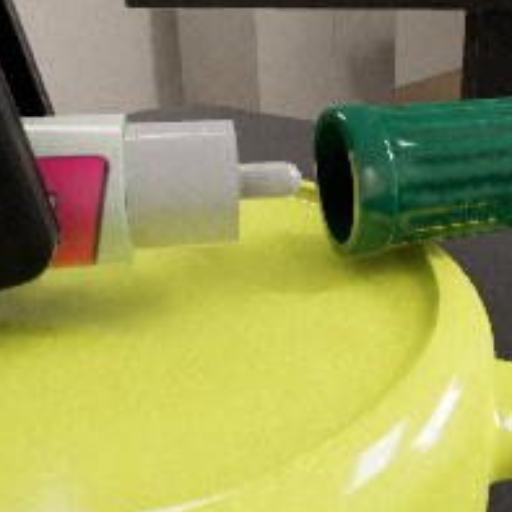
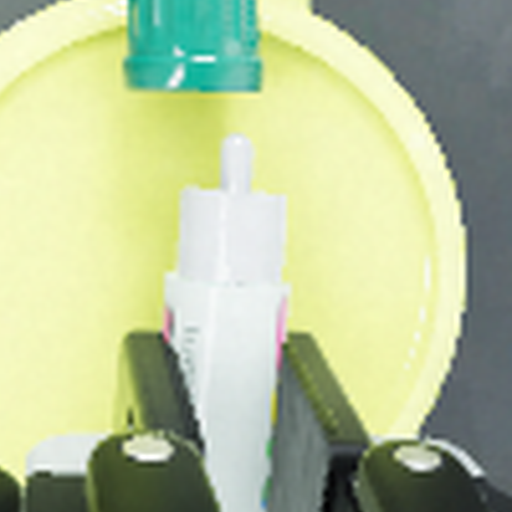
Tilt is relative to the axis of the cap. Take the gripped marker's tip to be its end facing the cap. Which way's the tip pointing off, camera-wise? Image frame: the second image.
Away from the camera.

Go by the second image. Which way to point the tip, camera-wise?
Toward the camera.

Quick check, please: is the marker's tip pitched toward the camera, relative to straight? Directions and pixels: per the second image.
No

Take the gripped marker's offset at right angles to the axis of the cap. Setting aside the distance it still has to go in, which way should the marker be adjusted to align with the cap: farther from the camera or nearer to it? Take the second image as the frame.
Farther

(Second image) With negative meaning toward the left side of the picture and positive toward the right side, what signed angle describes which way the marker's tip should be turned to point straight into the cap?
-3.0°

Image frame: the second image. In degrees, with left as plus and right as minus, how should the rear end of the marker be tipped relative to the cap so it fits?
-3.0°

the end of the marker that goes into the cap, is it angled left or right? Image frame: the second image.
right

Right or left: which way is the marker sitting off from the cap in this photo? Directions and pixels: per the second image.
right

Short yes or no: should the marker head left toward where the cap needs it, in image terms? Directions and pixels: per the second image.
Yes
